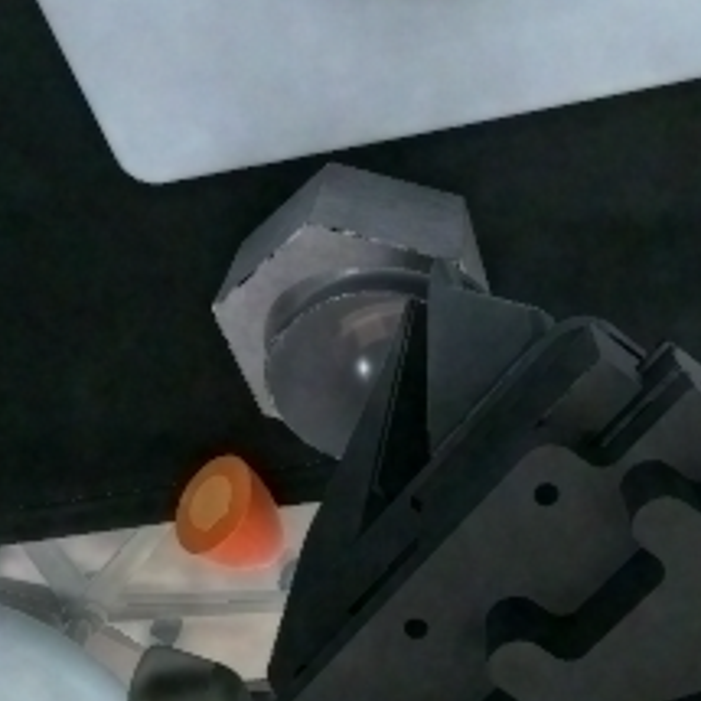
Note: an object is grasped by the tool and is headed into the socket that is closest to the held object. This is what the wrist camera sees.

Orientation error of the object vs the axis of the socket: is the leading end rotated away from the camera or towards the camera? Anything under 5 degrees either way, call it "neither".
neither

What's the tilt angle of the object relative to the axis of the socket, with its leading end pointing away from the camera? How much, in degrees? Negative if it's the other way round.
-2

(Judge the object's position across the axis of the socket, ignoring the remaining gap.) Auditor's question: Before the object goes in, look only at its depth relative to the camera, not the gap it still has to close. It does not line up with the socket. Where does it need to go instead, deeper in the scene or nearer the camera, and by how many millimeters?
Deeper in the scene, 19 mm

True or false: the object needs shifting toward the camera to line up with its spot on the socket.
False

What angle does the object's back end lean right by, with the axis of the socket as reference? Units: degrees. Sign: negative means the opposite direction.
0
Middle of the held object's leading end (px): [397, 309]
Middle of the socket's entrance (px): [356, 344]
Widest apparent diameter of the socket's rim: 186 px
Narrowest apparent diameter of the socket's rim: 140 px
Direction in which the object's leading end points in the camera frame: [0.03, -0.53, 0.85]
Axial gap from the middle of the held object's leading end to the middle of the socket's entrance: 8 mm
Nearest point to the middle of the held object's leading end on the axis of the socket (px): [351, 364]
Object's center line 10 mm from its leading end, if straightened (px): [393, 336]
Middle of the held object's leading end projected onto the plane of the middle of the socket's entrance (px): [399, 290]
